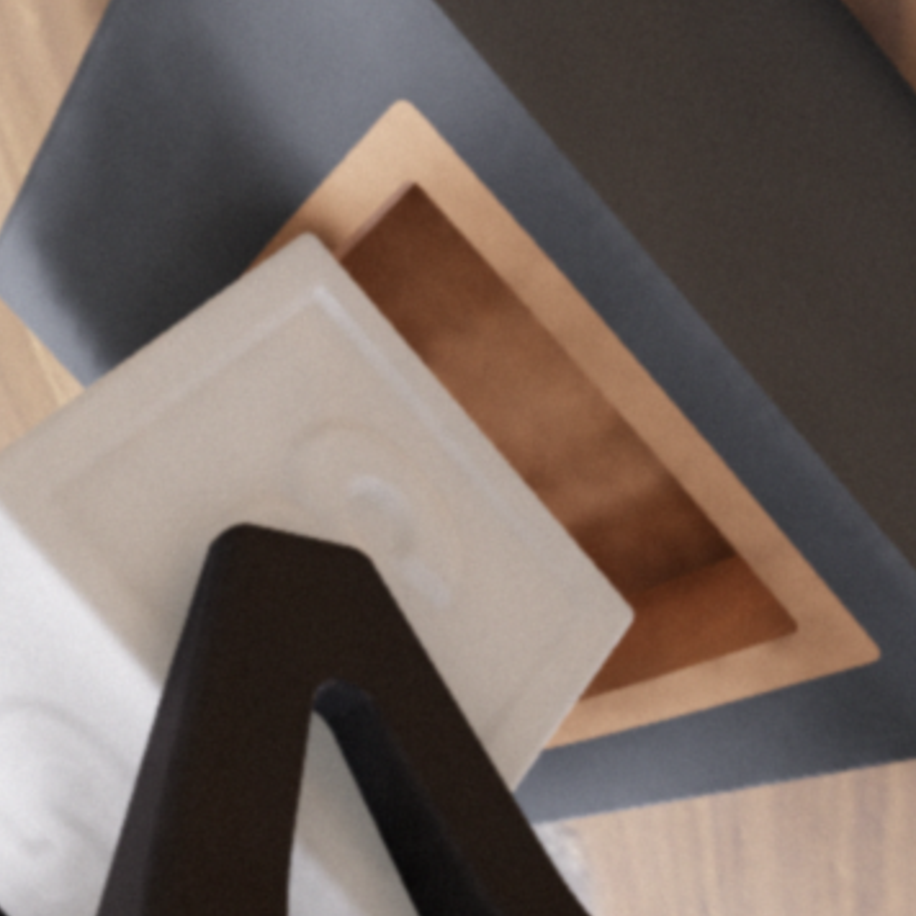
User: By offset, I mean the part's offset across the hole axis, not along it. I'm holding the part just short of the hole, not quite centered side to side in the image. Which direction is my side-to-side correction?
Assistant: Rightward.
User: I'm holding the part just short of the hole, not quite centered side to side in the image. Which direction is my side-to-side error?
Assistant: Leftward.
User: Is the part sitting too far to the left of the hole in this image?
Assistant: Yes
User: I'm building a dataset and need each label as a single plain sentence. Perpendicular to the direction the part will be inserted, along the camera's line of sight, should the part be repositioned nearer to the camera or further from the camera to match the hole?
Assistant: It should be repositioned nearer to the camera.
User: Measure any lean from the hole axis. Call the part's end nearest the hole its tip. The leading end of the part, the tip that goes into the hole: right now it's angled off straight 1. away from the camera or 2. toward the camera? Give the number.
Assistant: 1
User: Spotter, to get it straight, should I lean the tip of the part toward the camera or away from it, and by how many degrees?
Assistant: Toward the camera, 11°
